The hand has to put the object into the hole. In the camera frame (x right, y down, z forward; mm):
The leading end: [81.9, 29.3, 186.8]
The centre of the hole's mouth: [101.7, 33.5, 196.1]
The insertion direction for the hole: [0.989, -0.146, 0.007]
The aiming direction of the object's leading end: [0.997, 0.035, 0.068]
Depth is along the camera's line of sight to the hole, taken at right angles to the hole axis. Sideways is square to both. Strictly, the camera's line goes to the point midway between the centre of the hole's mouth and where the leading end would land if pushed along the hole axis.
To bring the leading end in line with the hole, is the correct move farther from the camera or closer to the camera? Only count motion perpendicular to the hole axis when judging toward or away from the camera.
farther

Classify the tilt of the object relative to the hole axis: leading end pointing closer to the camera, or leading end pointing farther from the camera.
farther

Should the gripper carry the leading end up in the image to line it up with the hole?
no

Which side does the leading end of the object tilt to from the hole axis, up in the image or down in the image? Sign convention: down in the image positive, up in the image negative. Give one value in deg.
9
